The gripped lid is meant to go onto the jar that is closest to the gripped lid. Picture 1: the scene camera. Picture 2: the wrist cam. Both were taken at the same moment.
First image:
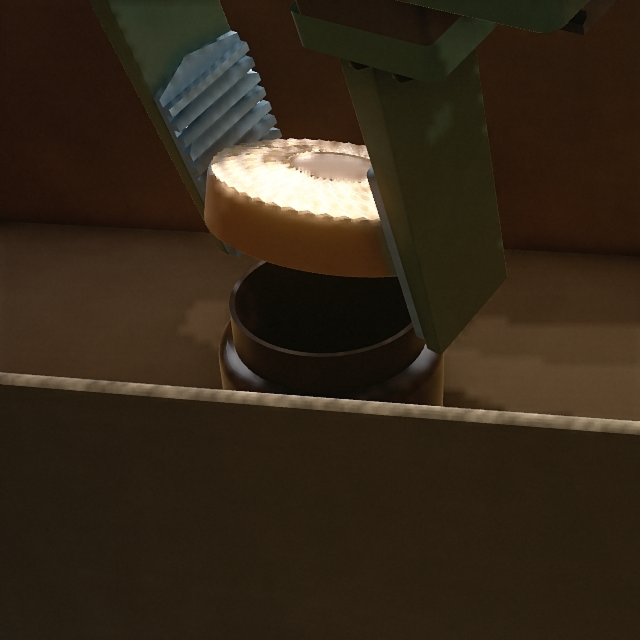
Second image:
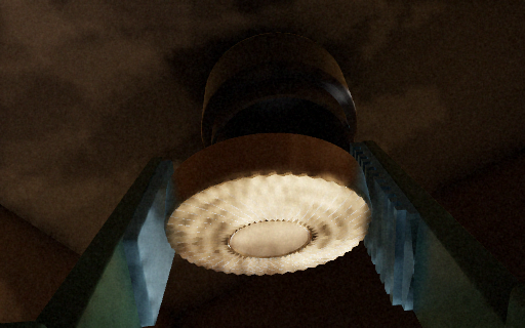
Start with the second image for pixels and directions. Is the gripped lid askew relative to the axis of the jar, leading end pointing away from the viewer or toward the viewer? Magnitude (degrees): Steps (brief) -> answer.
If it were straight, the gripped lid would be seen about 43° from end-on
It's seen about 58° from end-on
Its rear end leans 58 - 43 = 15° away from the viewer, so its leading end points toward the viewer
Answer: Toward, 15°

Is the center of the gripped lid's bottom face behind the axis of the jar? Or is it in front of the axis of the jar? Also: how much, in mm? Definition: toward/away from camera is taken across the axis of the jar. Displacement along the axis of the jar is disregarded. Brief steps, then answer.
The second image: leading end at (266, 196), jar at (282, 156)
The first image: leading end at (331, 228), jar at (328, 295)
Let g be the gap along the axis, d the offset away from the second image's camera, and s the offset to the right in the second image
s ≈ -6.0 mm
In the second image it looks 10.4 mm out along the axis: 0.62 g + 0.79 d + 0.03 s = 10.4
In the first image it looks 1.5 mm across the axis (right is positive): 0.68 d - 0.74 s = 1.5
Solving: g = 22.6 mm, d = -4.3 mm
Answer: In front, 4.3 mm
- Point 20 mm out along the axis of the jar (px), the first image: (324, 221)
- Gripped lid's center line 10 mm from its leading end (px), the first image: (337, 183)
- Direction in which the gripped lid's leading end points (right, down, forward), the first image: [-0.11, 0.90, 0.41]
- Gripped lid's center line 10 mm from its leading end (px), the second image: (268, 227)
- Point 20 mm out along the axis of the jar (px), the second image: (287, 199)
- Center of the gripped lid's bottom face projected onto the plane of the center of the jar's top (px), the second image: (262, 148)
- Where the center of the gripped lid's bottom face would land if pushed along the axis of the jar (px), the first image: (336, 312)

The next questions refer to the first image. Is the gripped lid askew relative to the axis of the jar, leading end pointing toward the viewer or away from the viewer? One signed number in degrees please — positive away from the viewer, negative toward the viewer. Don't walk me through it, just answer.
-11

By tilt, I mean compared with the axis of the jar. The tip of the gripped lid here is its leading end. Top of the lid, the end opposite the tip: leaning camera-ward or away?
Away
